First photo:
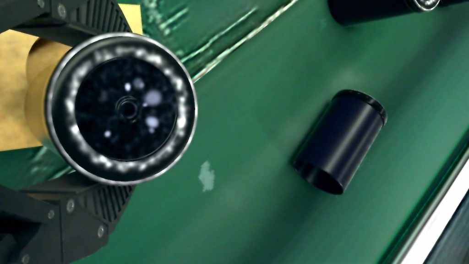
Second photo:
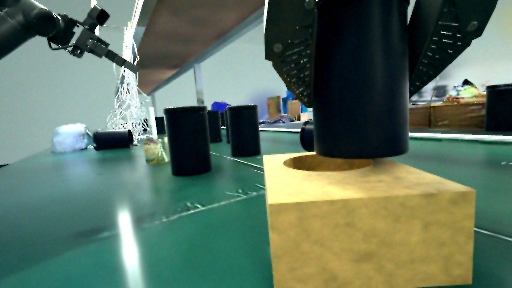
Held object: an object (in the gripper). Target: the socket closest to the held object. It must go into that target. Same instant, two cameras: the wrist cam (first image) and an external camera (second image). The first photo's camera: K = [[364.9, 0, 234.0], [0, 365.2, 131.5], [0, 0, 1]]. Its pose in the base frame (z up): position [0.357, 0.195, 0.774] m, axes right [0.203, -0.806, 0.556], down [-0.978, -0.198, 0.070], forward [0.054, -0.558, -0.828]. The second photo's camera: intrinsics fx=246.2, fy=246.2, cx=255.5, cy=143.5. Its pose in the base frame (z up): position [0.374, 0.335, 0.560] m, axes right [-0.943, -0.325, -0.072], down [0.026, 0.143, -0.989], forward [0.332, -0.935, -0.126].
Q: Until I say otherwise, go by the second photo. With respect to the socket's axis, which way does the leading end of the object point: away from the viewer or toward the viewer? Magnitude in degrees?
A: 0.5° toward
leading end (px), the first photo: [79, 108]
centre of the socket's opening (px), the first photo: [81, 73]
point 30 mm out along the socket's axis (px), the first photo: [92, 70]
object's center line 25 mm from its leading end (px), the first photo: [88, 108]
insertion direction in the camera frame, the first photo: [-0.56, -0.07, 0.83]
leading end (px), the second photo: [358, 151]
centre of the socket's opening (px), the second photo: [325, 161]
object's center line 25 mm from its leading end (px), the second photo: [357, 115]
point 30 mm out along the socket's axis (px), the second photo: [324, 120]
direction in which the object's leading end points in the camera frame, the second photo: [0.08, 0.99, 0.11]
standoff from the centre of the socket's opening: 6.9 mm
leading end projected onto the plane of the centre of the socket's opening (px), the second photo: [359, 160]
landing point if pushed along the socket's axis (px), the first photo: [77, 108]

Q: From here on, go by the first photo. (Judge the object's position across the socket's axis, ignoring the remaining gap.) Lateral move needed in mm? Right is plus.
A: 3.5 mm

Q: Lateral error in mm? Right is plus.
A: -3.5 mm
